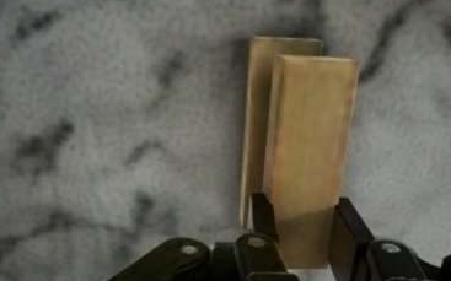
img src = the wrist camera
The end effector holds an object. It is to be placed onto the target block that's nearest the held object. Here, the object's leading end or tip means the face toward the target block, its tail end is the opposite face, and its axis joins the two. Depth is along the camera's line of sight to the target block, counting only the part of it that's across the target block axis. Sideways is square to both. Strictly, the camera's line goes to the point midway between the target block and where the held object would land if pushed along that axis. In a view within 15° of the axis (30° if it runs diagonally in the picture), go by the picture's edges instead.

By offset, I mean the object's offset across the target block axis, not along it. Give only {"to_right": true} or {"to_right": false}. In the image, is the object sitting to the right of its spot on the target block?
{"to_right": true}

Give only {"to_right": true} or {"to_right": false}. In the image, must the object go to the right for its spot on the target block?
{"to_right": false}

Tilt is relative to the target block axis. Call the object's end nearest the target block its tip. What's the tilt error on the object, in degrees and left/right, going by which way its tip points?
3° left

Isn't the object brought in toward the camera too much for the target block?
No

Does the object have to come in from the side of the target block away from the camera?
Yes

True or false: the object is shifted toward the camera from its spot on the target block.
False
